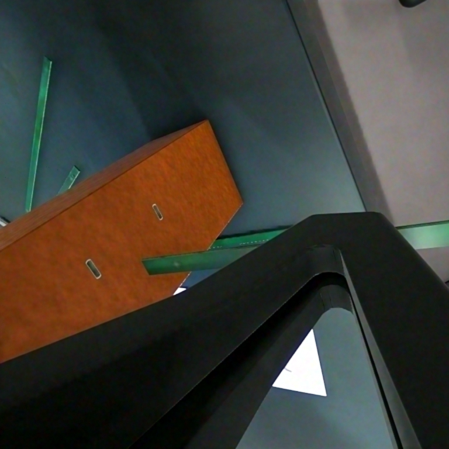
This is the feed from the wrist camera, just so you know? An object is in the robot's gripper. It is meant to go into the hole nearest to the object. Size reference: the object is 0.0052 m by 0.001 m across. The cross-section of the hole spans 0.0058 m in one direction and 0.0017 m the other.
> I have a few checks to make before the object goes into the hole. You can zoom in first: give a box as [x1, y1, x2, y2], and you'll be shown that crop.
[50, 110, 300, 360]
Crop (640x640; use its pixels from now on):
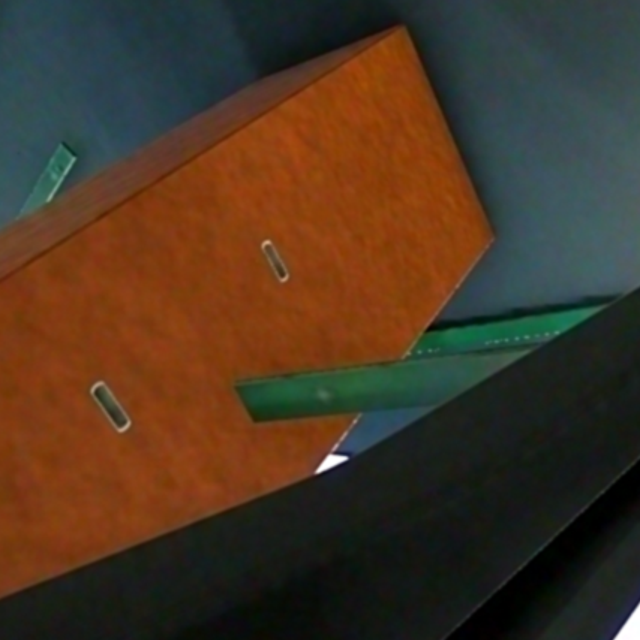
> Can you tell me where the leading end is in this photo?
(245, 401)
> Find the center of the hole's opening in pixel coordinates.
(111, 406)
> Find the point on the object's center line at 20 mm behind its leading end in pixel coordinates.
(424, 381)
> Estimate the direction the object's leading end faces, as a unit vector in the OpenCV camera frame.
[-0.90, 0.14, 0.40]
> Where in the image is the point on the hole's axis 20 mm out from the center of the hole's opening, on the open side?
(228, 396)
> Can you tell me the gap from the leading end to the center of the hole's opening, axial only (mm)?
23 mm
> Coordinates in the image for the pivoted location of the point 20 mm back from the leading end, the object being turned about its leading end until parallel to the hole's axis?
(405, 389)
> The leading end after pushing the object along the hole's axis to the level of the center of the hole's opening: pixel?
(110, 412)
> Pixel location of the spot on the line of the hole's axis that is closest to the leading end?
(246, 395)
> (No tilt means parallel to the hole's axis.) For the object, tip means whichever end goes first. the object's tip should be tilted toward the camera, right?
no
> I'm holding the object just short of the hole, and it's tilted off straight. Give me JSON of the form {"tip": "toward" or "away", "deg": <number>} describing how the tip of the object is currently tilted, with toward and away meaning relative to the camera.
{"tip": "toward", "deg": 9}
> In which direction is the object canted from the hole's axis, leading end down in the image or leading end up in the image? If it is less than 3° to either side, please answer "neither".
neither
